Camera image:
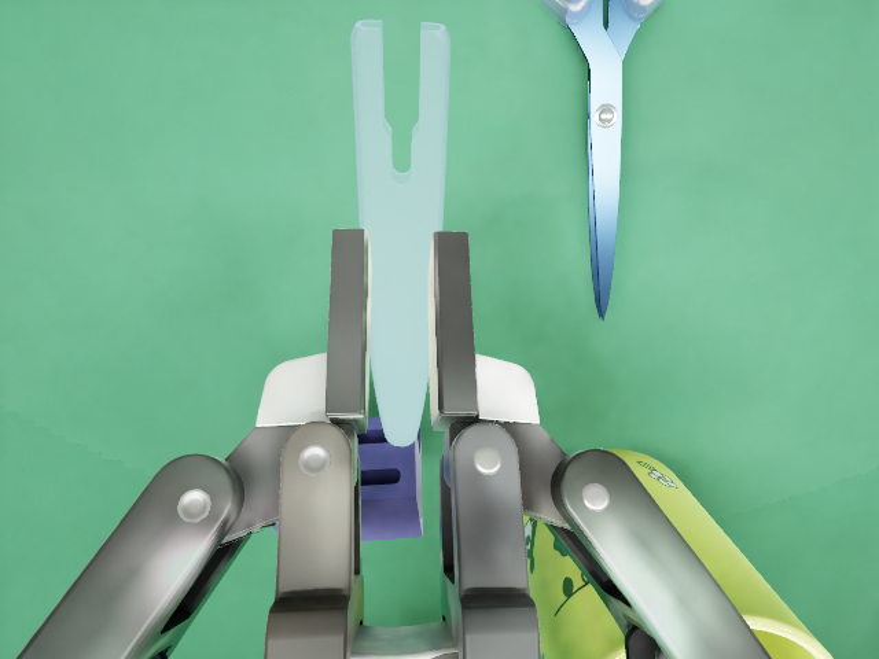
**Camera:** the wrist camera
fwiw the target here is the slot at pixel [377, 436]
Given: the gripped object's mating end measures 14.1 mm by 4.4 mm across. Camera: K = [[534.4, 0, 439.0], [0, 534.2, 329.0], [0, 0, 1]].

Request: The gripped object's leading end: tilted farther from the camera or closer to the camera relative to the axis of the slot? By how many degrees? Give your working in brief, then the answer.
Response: Leading end at (401, 444)
50 mm back along its center line: (401, 321)
If it were straight, that would be at (381, 334)
The difference has a component of 9.6 px farther from the camera
At about 3.06 px/mm, that's 9.6 / 3.06 = 3.1 mm
Its tail end leans asin(3.1 / 50) = 4° that way, so its leading end points closer to the camera
Final answer: 4° closer
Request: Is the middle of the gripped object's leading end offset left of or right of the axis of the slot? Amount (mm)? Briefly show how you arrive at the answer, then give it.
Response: Leading end at (401, 444), slot at (377, 436)
Gap along the axis ≈ 4.7 mm
Pushed straight in, it lands at (402, 451)
Its miss has a component of 21.3 px right
Scale that way ≈ 3.21 px/mm
Offset = 21.3 / 3.21 = 6.6 mm
Final answer: 6.6 mm right
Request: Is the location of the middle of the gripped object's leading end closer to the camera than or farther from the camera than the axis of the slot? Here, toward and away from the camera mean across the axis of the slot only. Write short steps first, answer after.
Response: Leading end at (401, 444), slot at (377, 436)
Gap along the axis ≈ 4.7 mm
Pushed straight in, it lands at (402, 451)
Its miss has a component of 21.0 px closer to the camera
Scale that way ≈ 2.76 px/mm
Offset = 21.0 / 2.76 = 7.6 mm
Final answer: Closer
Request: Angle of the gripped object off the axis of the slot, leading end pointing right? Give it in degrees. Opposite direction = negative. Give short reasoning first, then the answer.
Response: Leading end at (401, 444)
50 mm back along its center line: (401, 321)
If it were straight, that would be at (381, 334)
The difference has a component of 22.3 px right
At about 4.21 px/mm, that's 22.3 / 4.21 = 5.3 mm
Its tail end leans asin(5.3 / 50) = 6° that way, so its leading end points left
Final answer: -6
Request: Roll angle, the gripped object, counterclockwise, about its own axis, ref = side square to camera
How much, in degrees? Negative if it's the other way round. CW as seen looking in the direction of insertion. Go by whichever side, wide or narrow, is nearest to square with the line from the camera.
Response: -2
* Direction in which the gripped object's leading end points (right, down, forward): [-0.05, 0.74, 0.67]
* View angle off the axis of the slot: 32°
